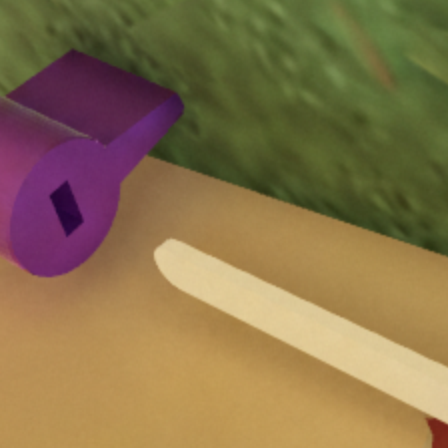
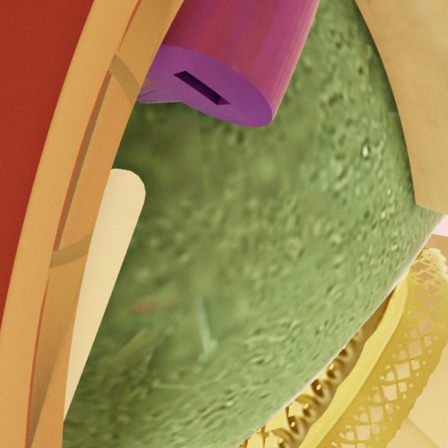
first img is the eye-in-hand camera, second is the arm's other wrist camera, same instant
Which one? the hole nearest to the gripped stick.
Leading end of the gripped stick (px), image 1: x=161, y=256
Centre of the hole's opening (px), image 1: x=67, y=208
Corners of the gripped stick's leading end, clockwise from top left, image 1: x=149, y=244, x=161, y=235, x=173, y=268, x=161, y=277
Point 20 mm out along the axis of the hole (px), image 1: x=189, y=271
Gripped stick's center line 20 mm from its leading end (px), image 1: x=283, y=316
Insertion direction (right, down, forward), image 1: [-0.74, -0.38, 0.55]
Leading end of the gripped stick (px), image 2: x=127, y=170
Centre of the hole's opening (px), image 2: x=202, y=88
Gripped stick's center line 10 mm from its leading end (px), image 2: x=99, y=250
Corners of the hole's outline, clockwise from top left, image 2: x=172, y=74, x=185, y=70, x=231, y=104, x=216, y=105
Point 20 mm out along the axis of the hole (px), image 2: x=128, y=239
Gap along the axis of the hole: 13 mm
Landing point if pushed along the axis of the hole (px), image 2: x=173, y=76
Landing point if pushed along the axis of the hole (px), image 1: x=85, y=217
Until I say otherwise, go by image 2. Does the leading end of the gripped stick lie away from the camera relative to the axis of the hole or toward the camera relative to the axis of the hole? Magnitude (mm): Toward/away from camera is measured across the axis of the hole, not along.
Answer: 1 mm away
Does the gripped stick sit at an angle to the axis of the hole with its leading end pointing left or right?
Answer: Left
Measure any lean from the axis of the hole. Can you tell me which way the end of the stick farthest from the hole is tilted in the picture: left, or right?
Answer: Right
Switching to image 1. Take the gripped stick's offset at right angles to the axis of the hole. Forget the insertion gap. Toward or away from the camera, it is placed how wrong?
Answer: Too far away from the camera
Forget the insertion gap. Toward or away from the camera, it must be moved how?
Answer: Toward the camera
